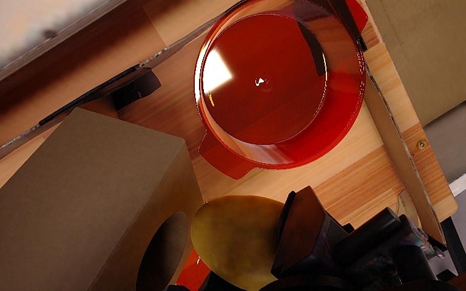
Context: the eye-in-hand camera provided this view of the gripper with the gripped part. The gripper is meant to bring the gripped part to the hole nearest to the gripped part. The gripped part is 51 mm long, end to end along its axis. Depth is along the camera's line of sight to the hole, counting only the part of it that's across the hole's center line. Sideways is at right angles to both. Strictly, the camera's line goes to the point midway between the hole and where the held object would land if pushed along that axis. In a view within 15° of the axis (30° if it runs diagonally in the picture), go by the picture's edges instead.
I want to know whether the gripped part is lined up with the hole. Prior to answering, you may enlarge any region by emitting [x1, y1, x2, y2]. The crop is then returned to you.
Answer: [70, 11, 350, 291]
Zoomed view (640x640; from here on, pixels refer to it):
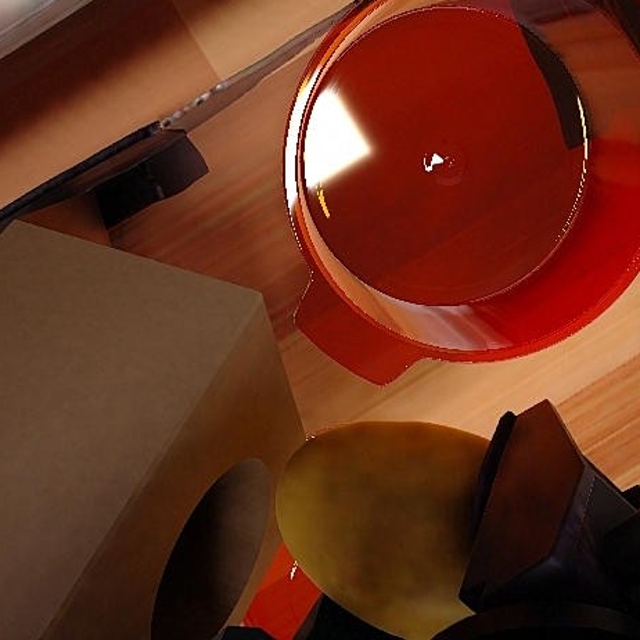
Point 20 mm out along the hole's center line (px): (327, 608)
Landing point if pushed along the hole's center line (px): (254, 467)
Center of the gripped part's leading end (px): (282, 477)
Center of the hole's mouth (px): (217, 561)
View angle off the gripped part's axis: 75 degrees
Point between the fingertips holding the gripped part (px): (472, 539)
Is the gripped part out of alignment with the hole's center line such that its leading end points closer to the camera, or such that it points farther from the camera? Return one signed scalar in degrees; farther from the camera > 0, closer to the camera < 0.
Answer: -5
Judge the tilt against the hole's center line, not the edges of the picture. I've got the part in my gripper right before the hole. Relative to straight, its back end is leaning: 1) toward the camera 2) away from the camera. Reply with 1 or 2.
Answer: 2
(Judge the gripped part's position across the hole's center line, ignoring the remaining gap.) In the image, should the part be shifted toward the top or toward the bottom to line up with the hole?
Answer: Toward the bottom
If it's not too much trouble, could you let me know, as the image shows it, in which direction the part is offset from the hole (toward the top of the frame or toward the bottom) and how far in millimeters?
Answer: Toward the top of the frame, 16 mm
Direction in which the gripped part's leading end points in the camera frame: [-0.94, -0.27, 0.22]
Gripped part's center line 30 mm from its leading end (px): (456, 539)
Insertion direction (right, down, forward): [-0.92, -0.26, 0.30]
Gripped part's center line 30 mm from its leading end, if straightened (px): (454, 541)
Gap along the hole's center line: 5 mm
